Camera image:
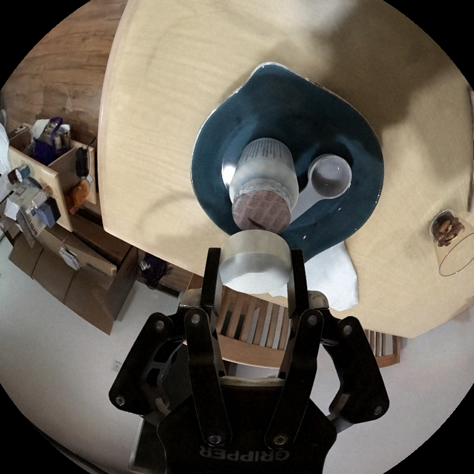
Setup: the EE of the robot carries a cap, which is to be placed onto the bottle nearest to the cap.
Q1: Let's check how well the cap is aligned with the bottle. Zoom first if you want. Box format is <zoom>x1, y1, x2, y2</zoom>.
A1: <zoom>180, 160, 340, 320</zoom>
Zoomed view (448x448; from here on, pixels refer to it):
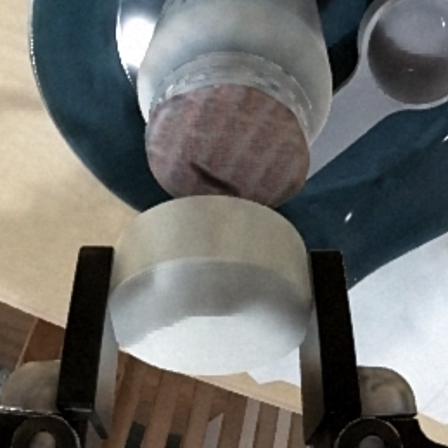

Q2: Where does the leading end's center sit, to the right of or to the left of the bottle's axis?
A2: left

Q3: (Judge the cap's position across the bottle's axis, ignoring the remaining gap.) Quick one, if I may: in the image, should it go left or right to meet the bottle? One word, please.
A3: right

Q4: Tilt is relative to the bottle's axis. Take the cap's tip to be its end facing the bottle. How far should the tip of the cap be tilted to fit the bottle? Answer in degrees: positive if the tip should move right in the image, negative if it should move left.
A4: +6°

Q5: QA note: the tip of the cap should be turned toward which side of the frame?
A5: Right

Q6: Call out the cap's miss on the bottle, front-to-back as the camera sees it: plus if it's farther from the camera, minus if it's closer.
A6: +21.2 mm

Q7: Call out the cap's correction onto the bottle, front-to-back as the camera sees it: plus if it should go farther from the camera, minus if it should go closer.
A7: -21.2 mm

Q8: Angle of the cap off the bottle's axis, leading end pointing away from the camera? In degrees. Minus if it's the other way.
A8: 1
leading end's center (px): [210, 265]
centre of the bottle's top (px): [228, 155]
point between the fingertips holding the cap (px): [209, 265]
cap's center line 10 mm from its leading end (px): [209, 301]
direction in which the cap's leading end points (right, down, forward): [0.07, -0.70, 0.71]
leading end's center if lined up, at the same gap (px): [223, 198]
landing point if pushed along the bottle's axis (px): [216, 222]
